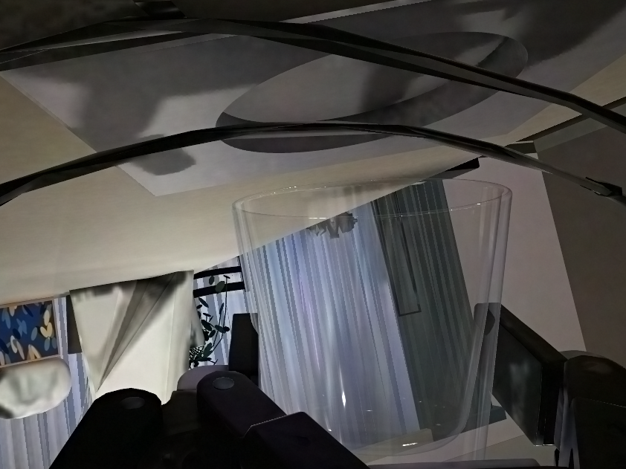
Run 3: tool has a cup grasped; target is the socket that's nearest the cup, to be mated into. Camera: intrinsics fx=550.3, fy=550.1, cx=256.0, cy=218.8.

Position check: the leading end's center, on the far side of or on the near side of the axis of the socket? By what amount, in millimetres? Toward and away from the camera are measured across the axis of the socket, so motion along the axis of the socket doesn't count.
Far side, 15.1 mm
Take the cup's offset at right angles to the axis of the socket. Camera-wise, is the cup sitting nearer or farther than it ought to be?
farther
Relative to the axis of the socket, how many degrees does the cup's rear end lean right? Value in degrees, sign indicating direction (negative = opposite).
-8.6
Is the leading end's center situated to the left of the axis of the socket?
Yes
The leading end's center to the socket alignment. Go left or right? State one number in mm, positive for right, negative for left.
4.9
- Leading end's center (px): (364,201)
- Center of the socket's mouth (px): (364,107)
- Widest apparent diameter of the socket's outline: 322 px
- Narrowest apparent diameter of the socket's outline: 95 px
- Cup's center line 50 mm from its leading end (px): (373,382)
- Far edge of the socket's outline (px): (369,141)
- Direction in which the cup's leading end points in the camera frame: [-0.03, -0.99, 0.11]
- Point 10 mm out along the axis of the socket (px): (371,143)
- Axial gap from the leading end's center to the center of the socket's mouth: 22.5 mm
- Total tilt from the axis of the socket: 8.6°
